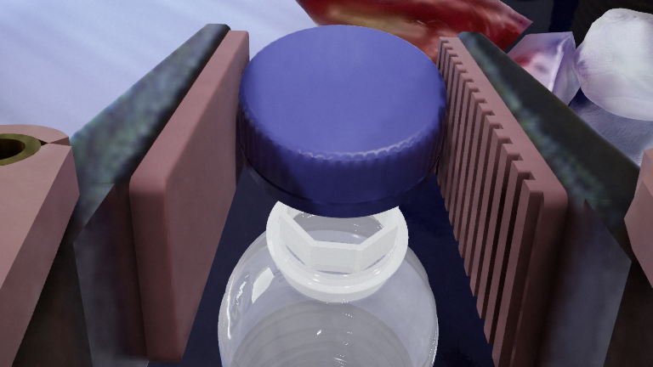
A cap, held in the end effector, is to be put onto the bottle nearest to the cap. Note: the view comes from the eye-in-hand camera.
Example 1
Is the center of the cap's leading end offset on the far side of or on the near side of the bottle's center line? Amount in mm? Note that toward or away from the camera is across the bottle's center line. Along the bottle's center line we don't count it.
13.5 mm to the near side

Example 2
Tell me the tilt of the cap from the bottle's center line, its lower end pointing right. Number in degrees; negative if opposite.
1

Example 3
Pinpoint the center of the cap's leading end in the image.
[340, 140]

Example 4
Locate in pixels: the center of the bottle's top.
[340, 201]

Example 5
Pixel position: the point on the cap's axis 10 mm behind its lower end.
[342, 92]

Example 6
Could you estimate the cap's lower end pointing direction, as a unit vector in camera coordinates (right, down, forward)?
[-0.02, 0.66, 0.75]

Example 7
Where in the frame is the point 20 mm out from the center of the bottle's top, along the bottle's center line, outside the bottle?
[347, 132]

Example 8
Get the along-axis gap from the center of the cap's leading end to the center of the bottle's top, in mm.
31.2

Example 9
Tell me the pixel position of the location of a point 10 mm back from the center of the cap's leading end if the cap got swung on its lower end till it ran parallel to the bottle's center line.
[344, 93]

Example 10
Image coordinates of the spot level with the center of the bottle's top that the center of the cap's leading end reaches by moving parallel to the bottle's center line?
[330, 253]

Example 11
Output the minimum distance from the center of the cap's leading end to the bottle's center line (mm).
13.5
